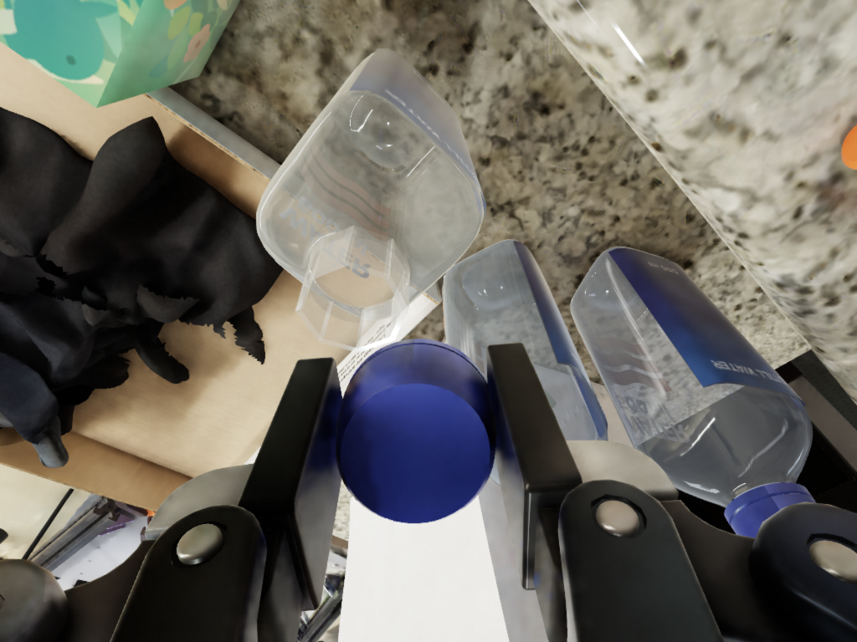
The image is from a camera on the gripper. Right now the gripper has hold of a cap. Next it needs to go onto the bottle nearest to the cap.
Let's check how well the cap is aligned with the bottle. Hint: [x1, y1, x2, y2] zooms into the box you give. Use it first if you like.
[200, 190, 590, 580]
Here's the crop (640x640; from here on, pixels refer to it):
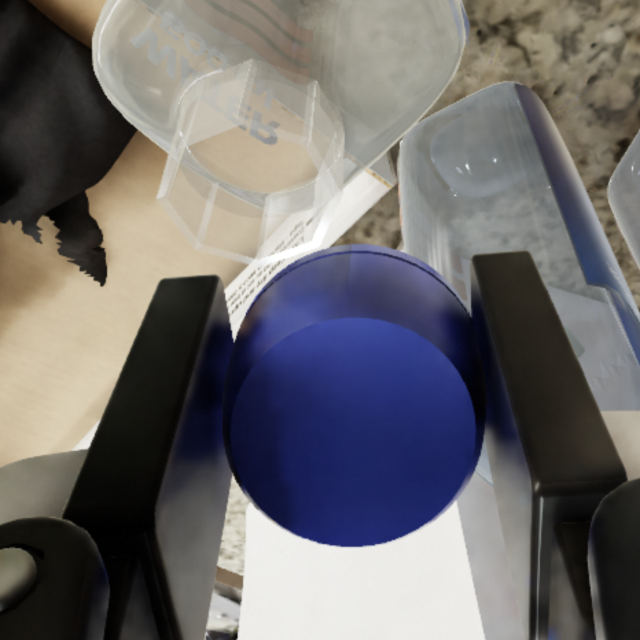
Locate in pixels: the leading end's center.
[357, 360]
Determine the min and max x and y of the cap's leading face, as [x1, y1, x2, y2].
[236, 242, 477, 472]
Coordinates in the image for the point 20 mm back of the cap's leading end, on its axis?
[352, 429]
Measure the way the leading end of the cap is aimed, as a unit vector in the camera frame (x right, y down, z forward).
[0.00, -0.16, 0.99]
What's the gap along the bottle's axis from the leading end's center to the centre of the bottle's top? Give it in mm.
19.3 mm
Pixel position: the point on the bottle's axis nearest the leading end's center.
[231, 291]
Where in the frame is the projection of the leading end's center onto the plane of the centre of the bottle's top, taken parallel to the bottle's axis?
[357, 263]
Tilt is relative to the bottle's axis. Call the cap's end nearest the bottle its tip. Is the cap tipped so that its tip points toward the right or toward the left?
Its tip points toward the right.
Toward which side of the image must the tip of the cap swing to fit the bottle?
Left
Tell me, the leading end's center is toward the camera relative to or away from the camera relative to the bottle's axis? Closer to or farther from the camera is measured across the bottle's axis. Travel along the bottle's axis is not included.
away
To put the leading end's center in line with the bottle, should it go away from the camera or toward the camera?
toward
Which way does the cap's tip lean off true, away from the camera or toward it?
Away
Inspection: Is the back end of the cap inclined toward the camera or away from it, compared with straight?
The back end is inclined 27° toward the camera.
